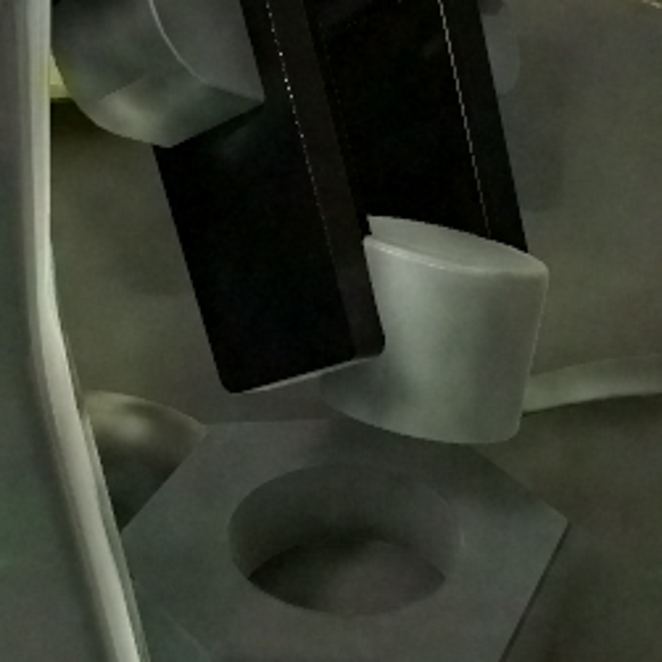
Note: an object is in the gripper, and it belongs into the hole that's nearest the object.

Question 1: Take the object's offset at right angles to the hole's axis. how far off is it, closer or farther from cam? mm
farther, 15.1 mm
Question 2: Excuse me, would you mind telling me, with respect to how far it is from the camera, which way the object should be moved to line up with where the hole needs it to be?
Nearer the camera
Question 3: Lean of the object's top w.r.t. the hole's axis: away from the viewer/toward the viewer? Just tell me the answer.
Away
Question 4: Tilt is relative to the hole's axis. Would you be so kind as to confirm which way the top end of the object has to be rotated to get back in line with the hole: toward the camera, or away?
Toward
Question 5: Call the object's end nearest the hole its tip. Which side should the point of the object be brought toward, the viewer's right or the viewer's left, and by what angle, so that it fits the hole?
The viewer's right, 9°
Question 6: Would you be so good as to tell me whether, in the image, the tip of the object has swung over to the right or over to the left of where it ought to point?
It has swung 9° over to the left.
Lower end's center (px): (418, 408)
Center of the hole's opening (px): (346, 534)
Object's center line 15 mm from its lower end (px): (441, 272)
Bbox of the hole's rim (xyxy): [226, 464, 462, 613]
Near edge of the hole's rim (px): (344, 613)
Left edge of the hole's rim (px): (227, 531)
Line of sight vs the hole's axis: 51 degrees
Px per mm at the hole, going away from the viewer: 5.8
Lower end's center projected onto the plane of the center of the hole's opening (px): (417, 455)
